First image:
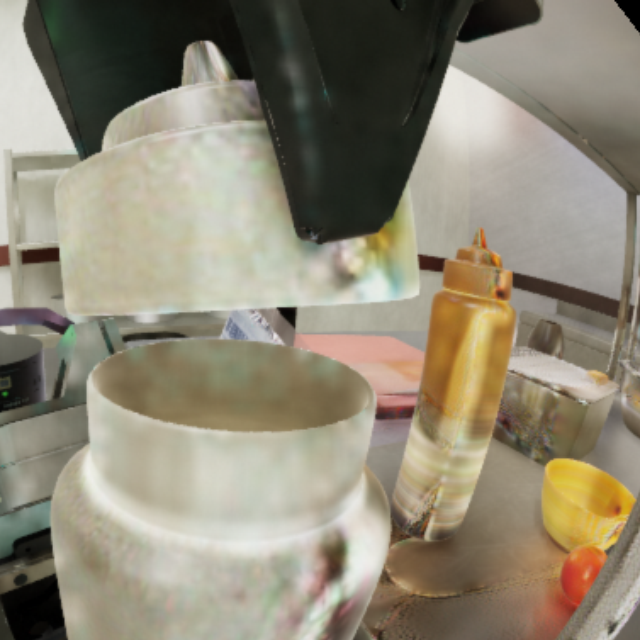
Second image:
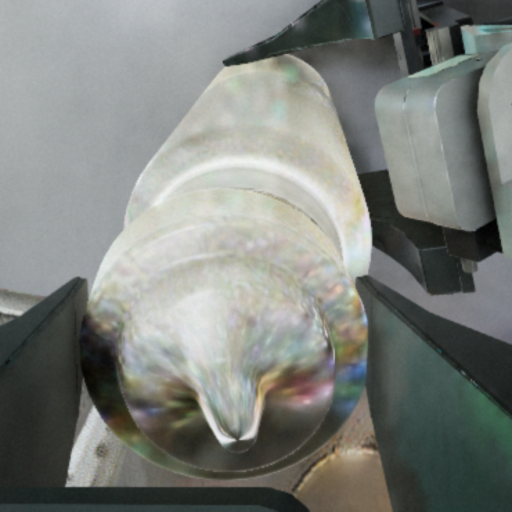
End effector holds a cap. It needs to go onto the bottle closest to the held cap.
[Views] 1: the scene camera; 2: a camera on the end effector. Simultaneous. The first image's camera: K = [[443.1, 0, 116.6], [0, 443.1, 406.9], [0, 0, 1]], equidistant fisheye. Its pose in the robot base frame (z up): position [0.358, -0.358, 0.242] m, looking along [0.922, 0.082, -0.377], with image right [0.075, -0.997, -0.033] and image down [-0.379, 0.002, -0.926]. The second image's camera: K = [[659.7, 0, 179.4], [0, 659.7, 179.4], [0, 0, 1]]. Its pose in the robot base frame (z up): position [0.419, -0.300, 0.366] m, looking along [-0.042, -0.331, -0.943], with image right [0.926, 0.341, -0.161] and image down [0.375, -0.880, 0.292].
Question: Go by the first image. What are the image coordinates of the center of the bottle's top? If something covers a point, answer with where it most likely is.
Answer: (232,371)
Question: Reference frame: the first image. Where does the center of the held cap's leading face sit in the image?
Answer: (242,296)
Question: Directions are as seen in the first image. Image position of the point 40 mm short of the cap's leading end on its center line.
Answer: (213,75)
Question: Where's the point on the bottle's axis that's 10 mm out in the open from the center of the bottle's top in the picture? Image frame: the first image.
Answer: (235,317)
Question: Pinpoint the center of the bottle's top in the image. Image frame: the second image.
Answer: (236,285)
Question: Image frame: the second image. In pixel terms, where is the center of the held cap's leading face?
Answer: (221,311)
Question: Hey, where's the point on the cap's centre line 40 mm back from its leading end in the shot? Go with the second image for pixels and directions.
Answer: (227,416)
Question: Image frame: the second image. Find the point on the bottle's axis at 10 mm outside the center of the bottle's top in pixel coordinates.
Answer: (233,304)
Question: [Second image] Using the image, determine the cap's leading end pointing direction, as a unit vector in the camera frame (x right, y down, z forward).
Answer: [0.03, -0.25, 0.97]
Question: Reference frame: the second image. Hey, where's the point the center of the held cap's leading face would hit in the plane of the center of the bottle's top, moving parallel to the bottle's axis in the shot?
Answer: (227,284)
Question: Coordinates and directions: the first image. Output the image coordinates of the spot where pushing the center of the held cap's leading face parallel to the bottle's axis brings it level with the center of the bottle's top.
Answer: (238,375)
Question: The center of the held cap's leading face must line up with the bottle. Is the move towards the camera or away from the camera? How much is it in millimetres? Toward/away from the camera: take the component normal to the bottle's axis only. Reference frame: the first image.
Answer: away, 2.0 mm
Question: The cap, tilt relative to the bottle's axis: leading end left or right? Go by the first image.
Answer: right
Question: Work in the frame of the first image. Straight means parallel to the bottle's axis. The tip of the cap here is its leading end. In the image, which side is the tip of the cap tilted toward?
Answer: Right
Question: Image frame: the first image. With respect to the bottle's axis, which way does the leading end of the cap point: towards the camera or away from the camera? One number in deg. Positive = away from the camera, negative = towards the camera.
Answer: -5
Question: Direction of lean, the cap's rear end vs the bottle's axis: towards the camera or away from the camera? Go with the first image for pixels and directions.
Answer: away
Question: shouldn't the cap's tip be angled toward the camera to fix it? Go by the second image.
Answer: yes
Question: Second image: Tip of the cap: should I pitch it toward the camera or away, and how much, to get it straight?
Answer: Toward, 4°
